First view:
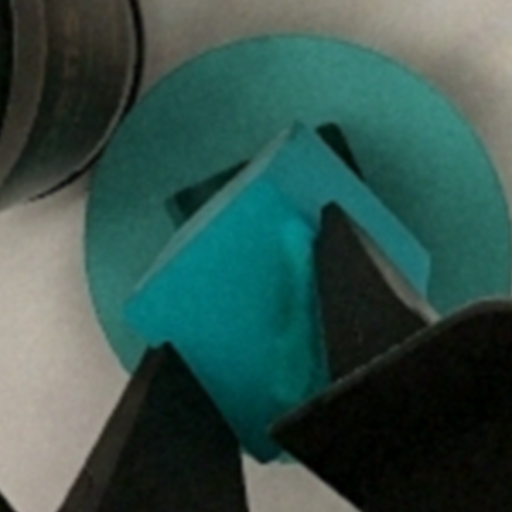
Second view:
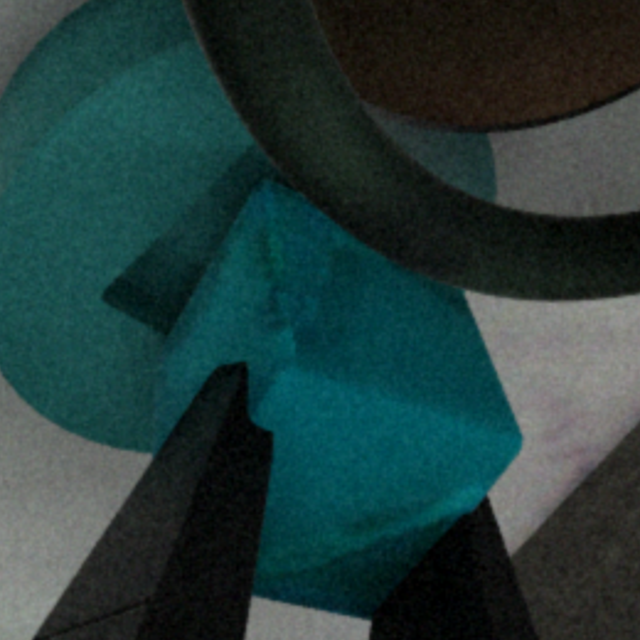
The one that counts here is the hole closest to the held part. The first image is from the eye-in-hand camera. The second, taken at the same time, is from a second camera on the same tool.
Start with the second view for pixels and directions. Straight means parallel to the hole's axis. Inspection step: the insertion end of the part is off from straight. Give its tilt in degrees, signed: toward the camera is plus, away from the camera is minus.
-7.0°

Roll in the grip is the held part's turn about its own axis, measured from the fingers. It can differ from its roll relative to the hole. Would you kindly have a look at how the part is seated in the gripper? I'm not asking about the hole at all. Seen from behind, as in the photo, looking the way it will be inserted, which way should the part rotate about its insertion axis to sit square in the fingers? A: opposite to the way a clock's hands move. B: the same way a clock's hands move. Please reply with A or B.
B

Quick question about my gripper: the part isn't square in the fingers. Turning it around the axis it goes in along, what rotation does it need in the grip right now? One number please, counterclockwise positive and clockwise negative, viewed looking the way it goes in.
-6.2°

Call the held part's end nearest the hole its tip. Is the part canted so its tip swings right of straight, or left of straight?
Right

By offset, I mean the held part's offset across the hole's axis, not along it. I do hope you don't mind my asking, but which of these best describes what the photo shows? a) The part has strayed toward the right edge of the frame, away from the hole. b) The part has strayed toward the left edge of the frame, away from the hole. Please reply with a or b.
a

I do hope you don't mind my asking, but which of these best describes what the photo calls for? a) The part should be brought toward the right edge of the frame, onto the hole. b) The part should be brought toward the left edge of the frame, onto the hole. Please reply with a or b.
b

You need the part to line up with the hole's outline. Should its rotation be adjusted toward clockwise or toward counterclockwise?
It should be adjusted toward clockwise.

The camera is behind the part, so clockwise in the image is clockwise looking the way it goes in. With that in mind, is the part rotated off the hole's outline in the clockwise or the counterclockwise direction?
It's rotated off in the counterclockwise direction.

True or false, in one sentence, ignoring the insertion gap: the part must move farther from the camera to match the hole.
False, it must not move farther from the camera.

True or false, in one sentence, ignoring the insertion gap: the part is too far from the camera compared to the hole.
True, it is too far from the camera.
